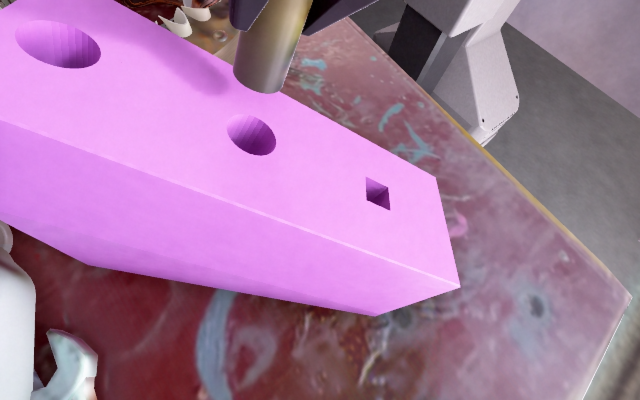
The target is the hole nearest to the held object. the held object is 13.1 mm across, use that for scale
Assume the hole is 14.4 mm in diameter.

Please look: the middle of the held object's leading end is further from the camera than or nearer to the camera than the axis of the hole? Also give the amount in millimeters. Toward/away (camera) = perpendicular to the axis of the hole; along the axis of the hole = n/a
Further, 7.2 mm

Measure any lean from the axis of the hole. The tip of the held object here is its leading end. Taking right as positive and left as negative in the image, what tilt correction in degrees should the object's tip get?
-9.2°

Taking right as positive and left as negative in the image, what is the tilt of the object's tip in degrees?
9.2°

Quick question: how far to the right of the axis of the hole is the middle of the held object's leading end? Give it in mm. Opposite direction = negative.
-5.6

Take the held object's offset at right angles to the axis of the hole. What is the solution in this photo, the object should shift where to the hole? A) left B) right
B
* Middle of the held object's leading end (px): (258, 77)
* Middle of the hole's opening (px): (252, 134)
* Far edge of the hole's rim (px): (259, 119)
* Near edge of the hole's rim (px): (244, 151)
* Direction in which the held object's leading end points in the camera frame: [-0.39, 0.56, 0.73]
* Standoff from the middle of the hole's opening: 12.0 mm
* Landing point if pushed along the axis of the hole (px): (242, 109)
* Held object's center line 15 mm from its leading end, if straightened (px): (283, 26)
